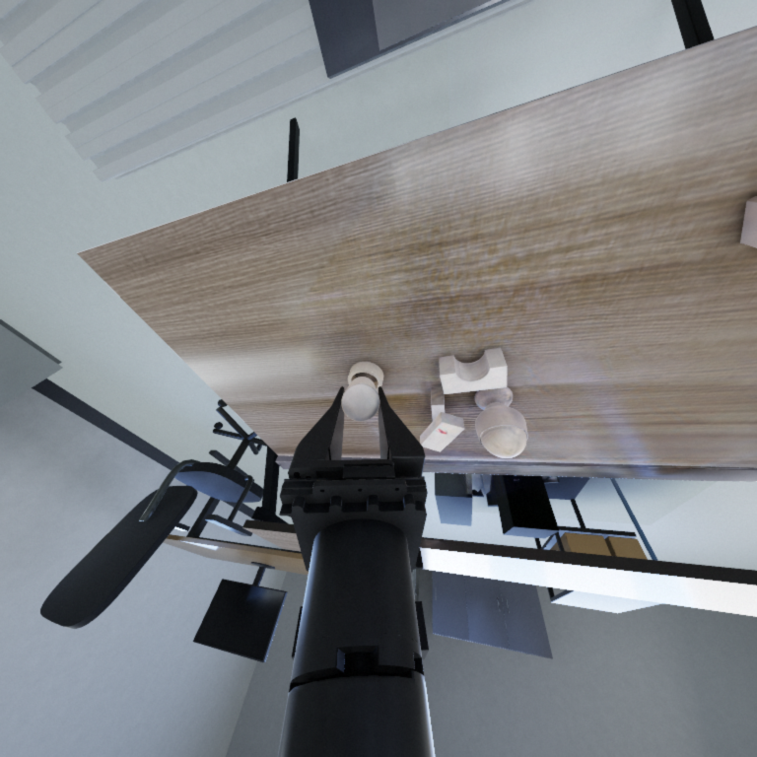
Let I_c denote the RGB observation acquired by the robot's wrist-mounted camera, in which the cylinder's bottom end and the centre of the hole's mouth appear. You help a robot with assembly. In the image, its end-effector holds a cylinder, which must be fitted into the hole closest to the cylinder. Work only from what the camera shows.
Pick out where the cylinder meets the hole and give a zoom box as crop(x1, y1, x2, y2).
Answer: crop(290, 360, 430, 500)
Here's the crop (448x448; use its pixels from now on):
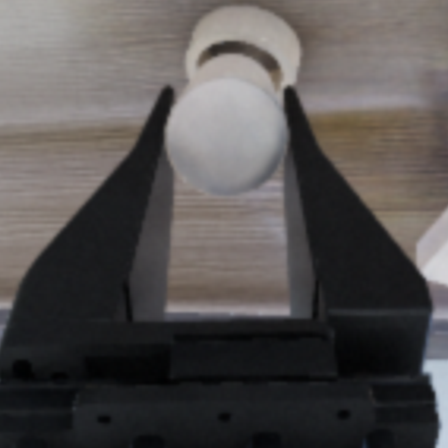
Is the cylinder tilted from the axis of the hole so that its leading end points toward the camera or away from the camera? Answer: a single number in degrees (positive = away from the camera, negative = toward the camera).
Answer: 42.6
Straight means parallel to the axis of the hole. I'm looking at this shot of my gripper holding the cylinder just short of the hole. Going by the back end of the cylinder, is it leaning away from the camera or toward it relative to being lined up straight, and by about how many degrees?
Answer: Toward the camera, 42.6°
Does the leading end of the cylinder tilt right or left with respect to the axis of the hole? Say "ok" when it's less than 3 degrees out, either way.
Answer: ok
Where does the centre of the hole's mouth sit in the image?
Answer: [239, 73]
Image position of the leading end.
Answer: [231, 95]
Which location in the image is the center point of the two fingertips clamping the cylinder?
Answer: [233, 103]
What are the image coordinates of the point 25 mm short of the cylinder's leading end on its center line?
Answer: [230, 104]
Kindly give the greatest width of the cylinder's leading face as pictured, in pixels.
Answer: 85
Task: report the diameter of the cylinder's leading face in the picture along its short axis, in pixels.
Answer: 83
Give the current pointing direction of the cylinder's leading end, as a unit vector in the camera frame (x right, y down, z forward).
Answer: [-0.06, -0.07, 1.00]
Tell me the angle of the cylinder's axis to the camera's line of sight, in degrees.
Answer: 6.4
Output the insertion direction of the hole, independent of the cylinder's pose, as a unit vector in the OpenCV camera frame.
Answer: [0.15, -0.70, 0.70]
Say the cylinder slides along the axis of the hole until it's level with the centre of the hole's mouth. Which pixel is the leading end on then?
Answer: [238, 69]
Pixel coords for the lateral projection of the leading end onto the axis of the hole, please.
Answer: [232, 99]
